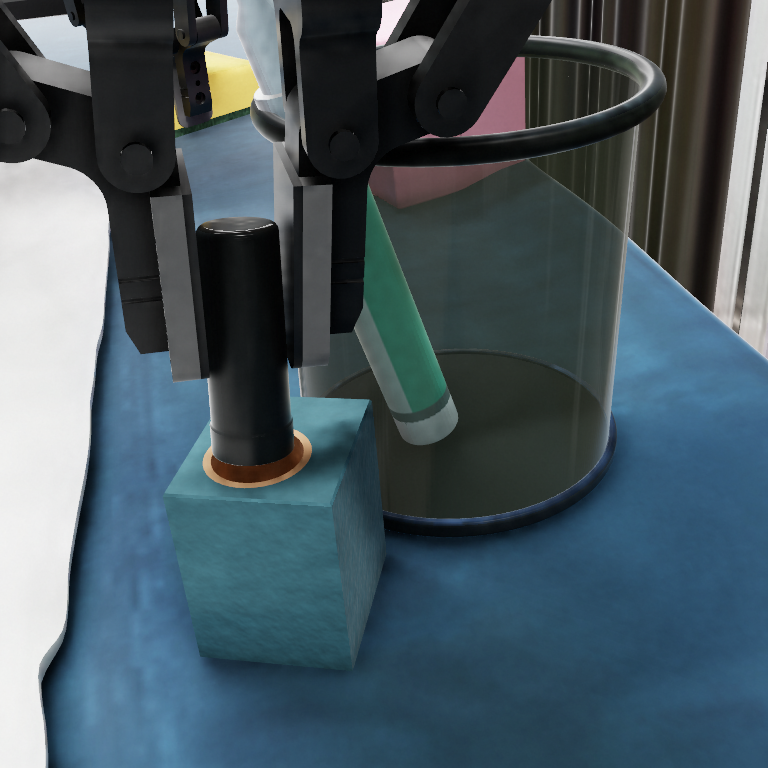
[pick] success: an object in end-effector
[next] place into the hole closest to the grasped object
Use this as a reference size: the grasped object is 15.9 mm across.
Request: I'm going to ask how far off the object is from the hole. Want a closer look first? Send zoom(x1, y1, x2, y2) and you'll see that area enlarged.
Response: zoom(100, 170, 480, 550)
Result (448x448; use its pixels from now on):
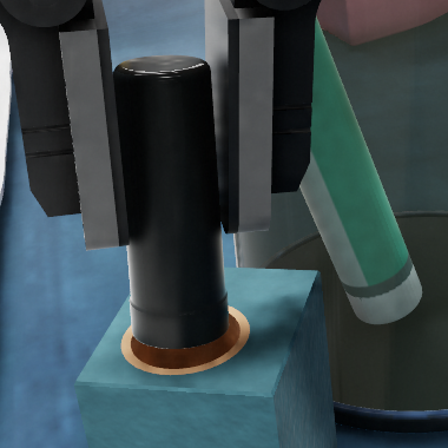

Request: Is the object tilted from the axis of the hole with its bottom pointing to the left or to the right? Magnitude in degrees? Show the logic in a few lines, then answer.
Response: Bottom at (181, 328)
30 mm back along its center line: (168, 154)
If it were straight, that would be at (153, 166)
The difference has a component of 16.9 px to the right
At about 6.53 px/mm, that's 16.9 / 6.53 = 2.6 mm
Its back end leans asin(2.6 / 30) = 5° that way, so its bottom points to the left
Final answer: left, 5 degrees

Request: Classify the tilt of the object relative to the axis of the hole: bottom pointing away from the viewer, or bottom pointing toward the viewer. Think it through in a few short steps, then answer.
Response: Bottom at (181, 328)
30 mm back along its center line: (168, 154)
If it were straight, that would be at (153, 166)
The difference has a component of 12.6 px away from the viewer
At about 2.77 px/mm, that's 12.6 / 2.77 = 4.5 mm
Its back end leans asin(4.5 / 30) = 9° that way, so its bottom points toward the viewer
Final answer: toward
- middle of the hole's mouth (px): (185, 336)
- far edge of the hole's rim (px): (180, 307)
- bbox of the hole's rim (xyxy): [130, 305, 240, 369]
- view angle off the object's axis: 66 degrees
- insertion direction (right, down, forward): [0.08, 0.86, 0.51]
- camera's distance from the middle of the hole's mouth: 19.9 cm
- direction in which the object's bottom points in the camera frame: [0.02, 0.93, 0.36]
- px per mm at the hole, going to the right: 6.1
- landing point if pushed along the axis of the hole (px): (182, 336)
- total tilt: 10 degrees
